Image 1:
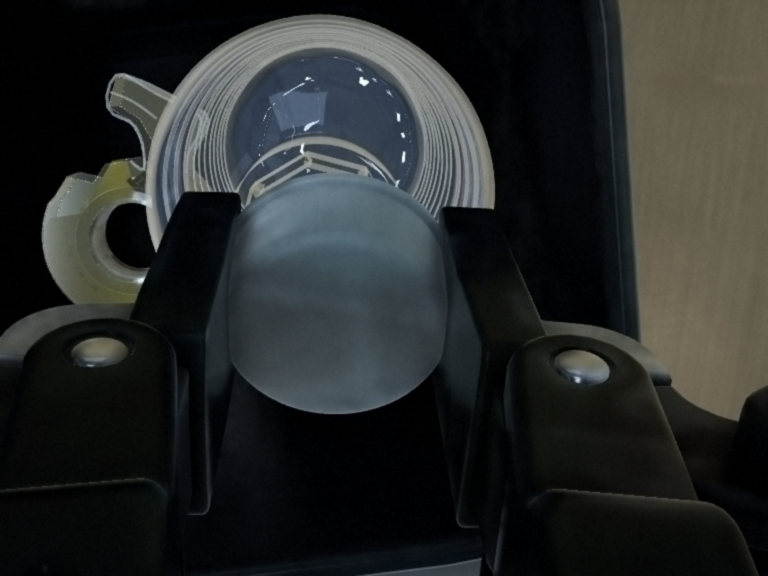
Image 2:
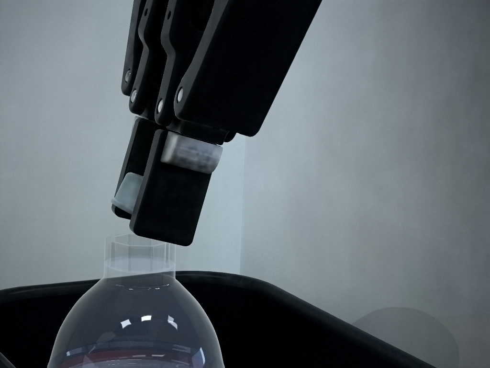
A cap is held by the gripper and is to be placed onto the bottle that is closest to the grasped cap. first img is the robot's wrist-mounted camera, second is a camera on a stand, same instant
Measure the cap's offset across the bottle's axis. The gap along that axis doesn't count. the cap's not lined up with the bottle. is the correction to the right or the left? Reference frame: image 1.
to the left
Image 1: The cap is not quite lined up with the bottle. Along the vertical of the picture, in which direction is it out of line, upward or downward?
Downward
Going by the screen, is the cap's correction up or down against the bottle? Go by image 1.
The correction is up on the screen.
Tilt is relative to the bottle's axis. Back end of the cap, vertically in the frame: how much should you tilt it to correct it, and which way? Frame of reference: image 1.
23°, up
